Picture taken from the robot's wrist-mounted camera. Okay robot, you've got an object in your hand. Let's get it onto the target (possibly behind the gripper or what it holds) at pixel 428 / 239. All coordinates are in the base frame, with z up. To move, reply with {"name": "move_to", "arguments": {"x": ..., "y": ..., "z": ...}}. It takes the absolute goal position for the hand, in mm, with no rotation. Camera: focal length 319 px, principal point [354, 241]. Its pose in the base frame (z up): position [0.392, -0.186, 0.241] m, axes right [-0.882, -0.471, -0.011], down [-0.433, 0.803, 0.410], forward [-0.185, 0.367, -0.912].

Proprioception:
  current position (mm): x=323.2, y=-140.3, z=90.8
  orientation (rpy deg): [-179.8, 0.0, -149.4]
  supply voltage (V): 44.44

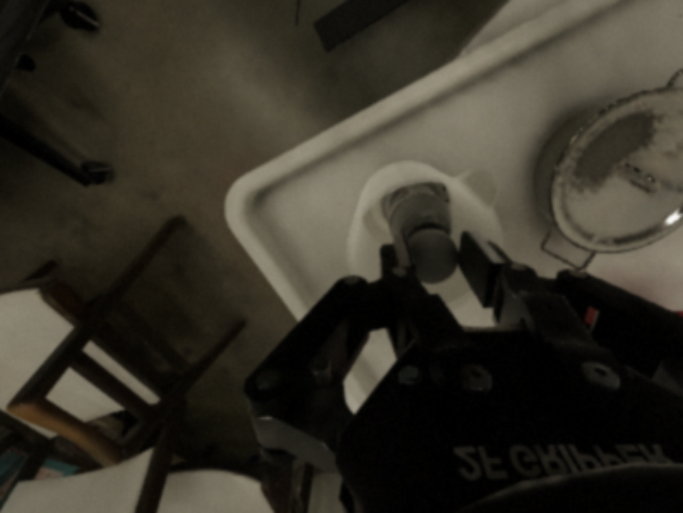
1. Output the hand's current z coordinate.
90.8
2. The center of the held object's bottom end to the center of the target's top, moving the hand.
{"name": "move_to", "arguments": {"x": 325.2, "y": -145.6, "z": 81.6}}
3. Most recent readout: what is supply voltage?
44.44 V
